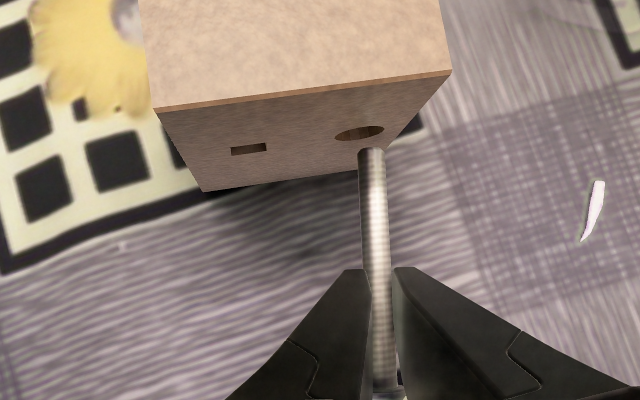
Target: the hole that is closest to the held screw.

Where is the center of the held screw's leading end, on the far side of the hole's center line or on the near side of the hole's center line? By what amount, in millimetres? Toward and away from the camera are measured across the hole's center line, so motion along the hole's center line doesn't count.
far side, 5.1 mm

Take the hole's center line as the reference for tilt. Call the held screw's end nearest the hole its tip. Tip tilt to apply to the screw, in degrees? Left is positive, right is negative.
+7°

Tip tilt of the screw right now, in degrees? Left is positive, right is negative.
-7°

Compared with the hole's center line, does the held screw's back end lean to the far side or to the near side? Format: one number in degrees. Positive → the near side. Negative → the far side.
1
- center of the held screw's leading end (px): (370, 149)
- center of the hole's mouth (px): (359, 133)
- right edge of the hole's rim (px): (384, 128)
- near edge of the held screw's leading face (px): (370, 146)
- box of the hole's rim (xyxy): [334, 125, 384, 140]
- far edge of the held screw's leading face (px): (370, 152)
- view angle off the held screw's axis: 77 deg
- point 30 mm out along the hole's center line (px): (387, 290)
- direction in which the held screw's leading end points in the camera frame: [-0.04, -0.99, 0.14]
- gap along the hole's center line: 2.4 mm
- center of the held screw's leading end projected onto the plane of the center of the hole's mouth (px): (368, 137)
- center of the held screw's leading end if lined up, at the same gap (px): (361, 145)
